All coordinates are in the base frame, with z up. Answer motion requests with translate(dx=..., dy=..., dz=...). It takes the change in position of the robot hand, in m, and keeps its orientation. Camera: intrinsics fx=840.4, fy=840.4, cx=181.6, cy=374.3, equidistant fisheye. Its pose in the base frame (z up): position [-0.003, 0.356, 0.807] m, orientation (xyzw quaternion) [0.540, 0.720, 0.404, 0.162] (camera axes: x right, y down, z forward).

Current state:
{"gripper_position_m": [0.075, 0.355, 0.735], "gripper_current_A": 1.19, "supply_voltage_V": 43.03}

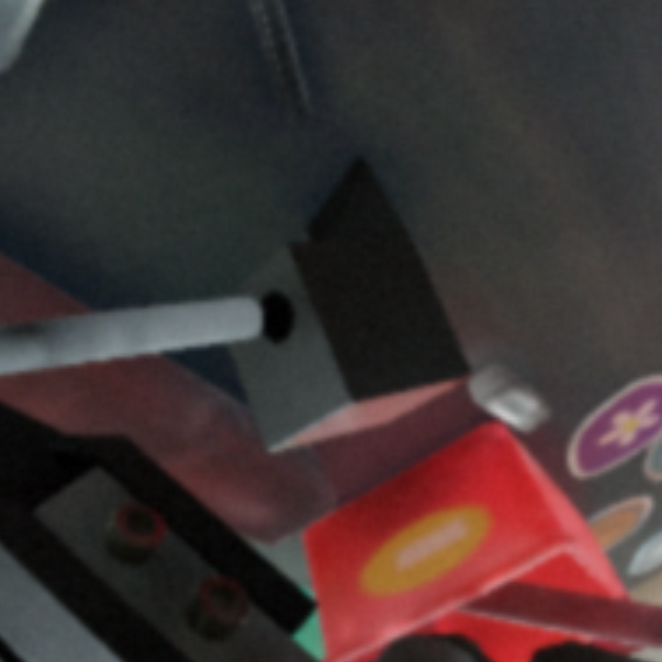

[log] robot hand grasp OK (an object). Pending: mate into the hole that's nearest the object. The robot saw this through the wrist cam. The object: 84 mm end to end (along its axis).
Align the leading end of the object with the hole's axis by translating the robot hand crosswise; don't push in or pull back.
translate(dx=0.003, dy=-0.001, dz=-0.002)
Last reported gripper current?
1.19 A
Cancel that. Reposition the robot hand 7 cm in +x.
translate(dx=0.070, dy=0.000, dz=0.000)
